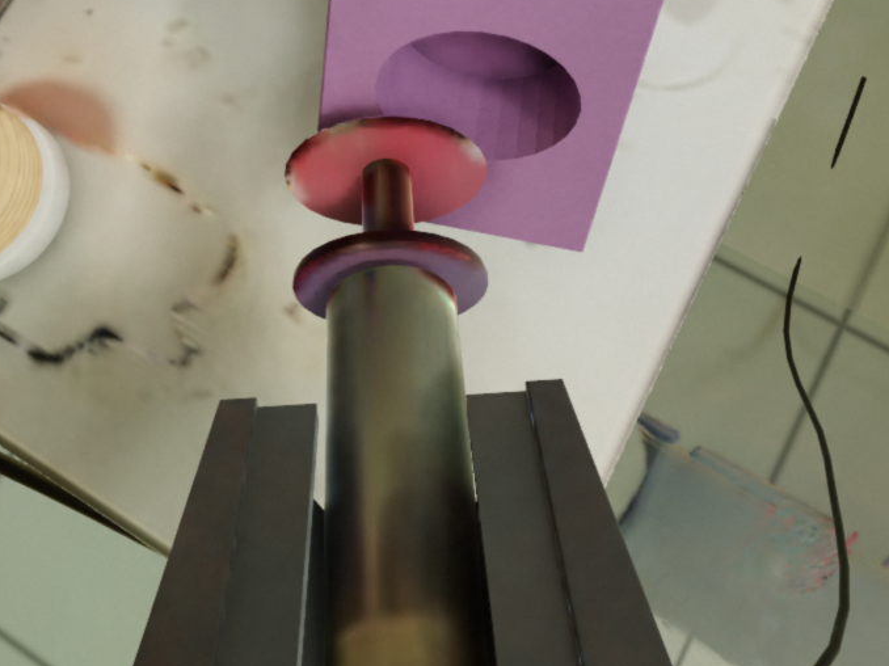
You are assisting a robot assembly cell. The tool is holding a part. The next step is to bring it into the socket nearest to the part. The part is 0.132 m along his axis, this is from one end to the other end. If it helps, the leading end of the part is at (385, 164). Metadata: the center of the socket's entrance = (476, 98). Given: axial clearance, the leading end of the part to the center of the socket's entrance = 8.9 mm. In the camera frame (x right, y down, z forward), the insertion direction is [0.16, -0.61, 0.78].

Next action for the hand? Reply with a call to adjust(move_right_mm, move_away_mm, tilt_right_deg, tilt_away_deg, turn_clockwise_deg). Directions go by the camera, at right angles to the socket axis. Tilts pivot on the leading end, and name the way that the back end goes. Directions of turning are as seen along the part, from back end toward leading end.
adjust(13.0, -10.7, -12, -3, 0)
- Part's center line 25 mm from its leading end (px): (390, 285)
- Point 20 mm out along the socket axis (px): (464, 180)
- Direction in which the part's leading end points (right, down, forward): [-0.03, -0.67, 0.74]
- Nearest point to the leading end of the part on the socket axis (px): (471, 133)
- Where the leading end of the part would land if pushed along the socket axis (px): (393, 130)
